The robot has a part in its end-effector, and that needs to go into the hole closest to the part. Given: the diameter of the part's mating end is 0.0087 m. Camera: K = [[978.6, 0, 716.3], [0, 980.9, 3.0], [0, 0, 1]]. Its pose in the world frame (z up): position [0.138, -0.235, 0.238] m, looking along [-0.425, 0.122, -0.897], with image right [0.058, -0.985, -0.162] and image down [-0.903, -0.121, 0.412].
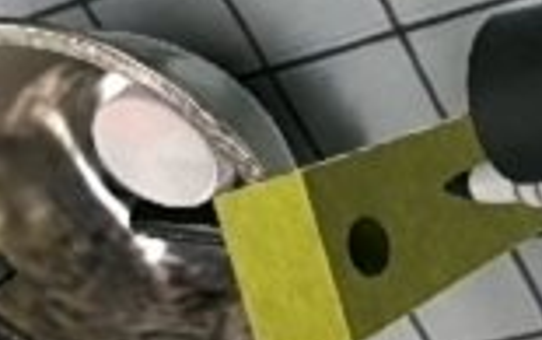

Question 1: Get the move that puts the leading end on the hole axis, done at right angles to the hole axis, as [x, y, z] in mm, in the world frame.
[-7.7, -3.8, -1.3]
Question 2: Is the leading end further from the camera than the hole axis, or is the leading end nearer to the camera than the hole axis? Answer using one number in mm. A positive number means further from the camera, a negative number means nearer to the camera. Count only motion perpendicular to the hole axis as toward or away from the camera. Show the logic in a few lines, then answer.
Leading end at (445, 188), hole at (369, 246)
Gap along the axis ≈ 24.4 mm
Pushed straight in, it lands at (345, 216)
Its miss has a component of 17.4 px nearer to the camera
Scale that way ≈ 3.41 px/mm
Offset = 17.4 / 3.41 = 5.1 mm
Answer: -5.1
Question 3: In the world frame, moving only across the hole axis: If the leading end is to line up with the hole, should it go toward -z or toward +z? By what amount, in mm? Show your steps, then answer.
Move toward the bottom of the picture ≈ 7.0 mm, along [-0.79, -0.39, 0.46]
Move further from the camera ≈ 5.1 mm, along [-0.41, -0.21, -0.89]
z: 7.0 × 0.46 + 5.1 × -0.89 = -1.3 mm
Answer: 1.3 mm -z
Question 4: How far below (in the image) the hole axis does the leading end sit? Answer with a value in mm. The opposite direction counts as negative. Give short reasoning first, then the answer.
Leading end at (445, 188), hole at (369, 246)
Gap along the axis ≈ 24.4 mm
Pushed straight in, it lands at (345, 216)
Its miss has a component of 34.7 px toward the top of the picture
Scale that way ≈ 4.97 px/mm
Offset = 34.7 / 4.97 = 7.0 mm
Answer: -7.0
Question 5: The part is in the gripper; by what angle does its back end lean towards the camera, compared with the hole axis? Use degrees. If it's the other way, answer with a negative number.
1
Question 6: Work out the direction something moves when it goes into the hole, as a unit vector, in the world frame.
[-0.44, 0.90, 0.00]
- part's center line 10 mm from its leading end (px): (488, 181)
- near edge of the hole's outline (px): (348, 252)
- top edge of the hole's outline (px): (362, 216)
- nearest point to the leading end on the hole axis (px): (468, 219)
